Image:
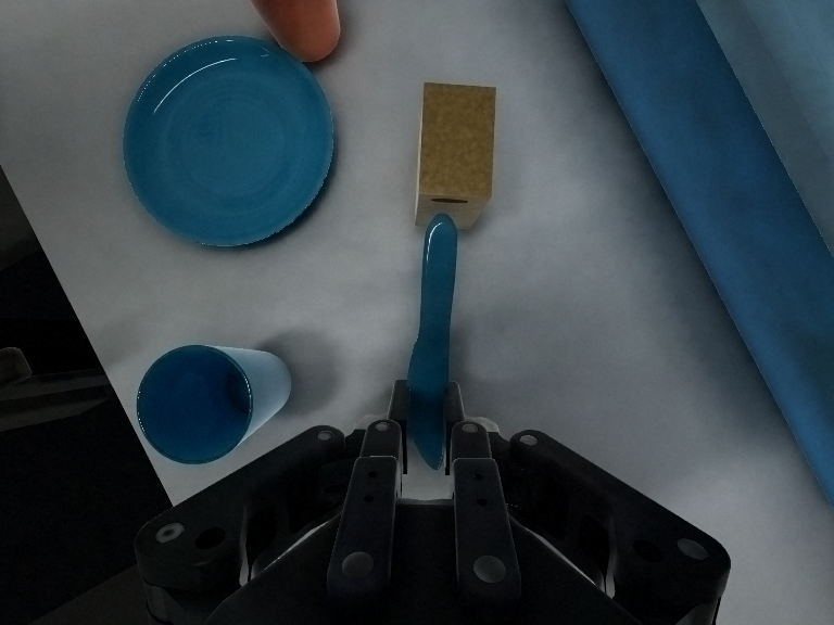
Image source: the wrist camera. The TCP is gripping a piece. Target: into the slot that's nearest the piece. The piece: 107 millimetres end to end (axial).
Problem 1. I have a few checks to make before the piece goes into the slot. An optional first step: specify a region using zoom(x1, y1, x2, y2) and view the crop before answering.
zoom(370, 160, 540, 330)
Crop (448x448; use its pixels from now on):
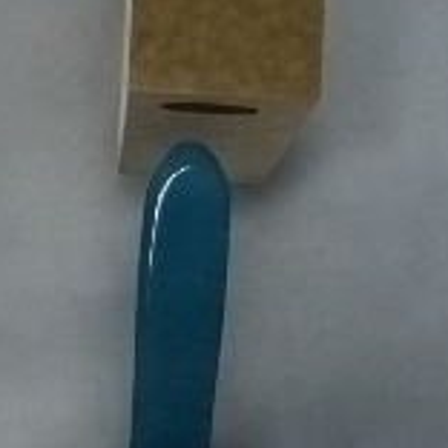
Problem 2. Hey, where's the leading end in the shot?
(191, 142)
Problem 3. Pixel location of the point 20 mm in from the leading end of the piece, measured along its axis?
(183, 278)
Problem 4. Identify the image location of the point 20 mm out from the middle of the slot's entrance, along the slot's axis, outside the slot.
(203, 247)
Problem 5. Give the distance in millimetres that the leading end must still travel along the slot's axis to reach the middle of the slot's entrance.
3.6 mm
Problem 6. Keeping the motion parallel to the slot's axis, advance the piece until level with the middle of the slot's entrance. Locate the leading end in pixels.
(192, 118)
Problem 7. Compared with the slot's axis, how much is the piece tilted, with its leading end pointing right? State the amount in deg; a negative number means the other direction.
1
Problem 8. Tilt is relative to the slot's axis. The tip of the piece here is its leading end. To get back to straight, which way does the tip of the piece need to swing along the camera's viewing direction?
Away from the camera
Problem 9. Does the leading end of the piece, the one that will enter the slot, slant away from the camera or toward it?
toward
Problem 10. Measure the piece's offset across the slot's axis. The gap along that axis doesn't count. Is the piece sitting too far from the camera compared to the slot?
Yes
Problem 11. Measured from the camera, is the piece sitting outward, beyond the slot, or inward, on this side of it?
Outward
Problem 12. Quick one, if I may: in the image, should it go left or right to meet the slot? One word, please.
right
